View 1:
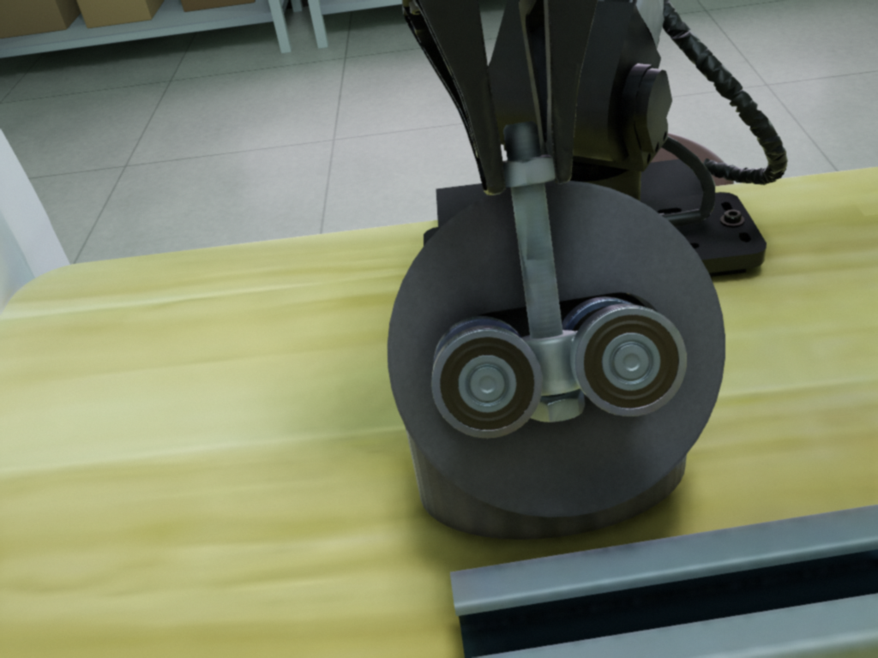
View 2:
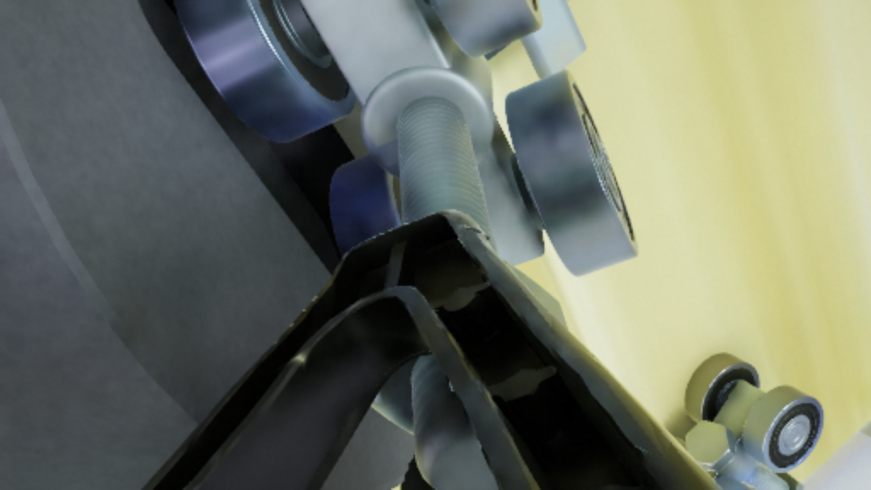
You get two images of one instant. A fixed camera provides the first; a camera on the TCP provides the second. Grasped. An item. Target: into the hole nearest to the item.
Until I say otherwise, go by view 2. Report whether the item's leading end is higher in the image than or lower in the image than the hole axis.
lower

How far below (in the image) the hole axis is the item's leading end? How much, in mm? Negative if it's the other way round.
5

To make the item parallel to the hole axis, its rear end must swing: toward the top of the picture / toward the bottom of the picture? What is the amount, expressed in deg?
1.1° up

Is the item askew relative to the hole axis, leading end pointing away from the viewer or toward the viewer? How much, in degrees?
1.1° toward

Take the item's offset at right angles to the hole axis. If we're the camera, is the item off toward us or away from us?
away from us
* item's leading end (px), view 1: (542, 353)
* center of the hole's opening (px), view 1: (557, 351)
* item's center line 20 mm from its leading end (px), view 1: (549, 361)
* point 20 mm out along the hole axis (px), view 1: (566, 358)
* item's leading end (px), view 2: (313, 156)
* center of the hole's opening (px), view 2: (289, 132)
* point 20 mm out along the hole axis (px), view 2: (388, 85)
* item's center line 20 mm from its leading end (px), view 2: (412, 112)
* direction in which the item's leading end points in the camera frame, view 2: [-0.89, 0.34, 0.29]
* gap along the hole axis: 1 mm
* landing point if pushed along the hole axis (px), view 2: (307, 158)
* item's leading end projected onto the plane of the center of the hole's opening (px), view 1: (541, 353)
